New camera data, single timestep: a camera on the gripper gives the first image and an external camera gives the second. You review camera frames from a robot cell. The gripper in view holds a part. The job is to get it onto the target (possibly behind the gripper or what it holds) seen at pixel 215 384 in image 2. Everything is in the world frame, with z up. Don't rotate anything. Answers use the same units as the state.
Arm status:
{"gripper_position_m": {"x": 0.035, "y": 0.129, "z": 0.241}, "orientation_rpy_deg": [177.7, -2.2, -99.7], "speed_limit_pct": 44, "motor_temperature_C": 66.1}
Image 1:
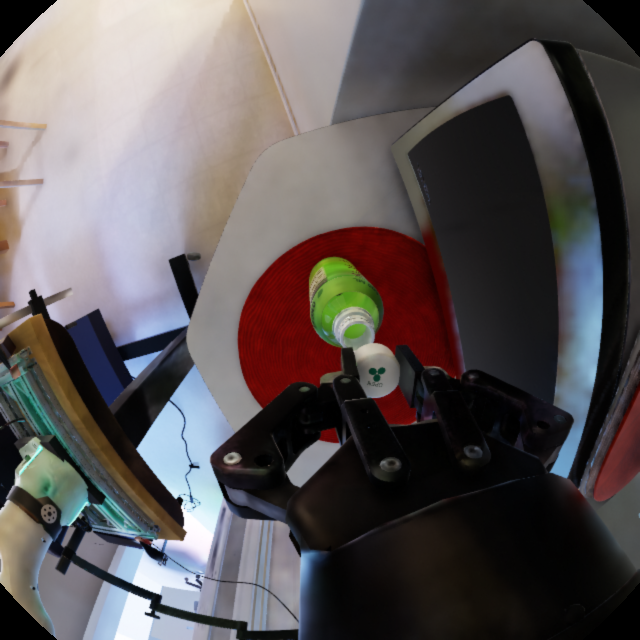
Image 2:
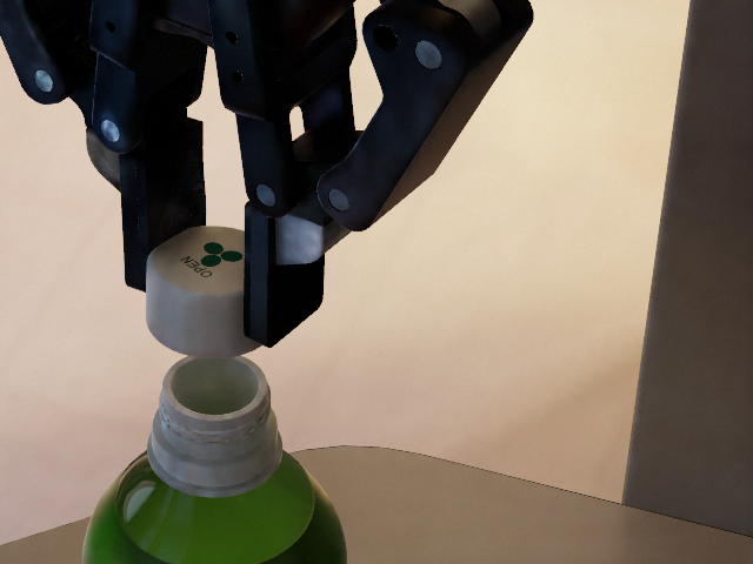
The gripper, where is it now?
{"x": 0.035, "y": 0.129, "z": 0.241}
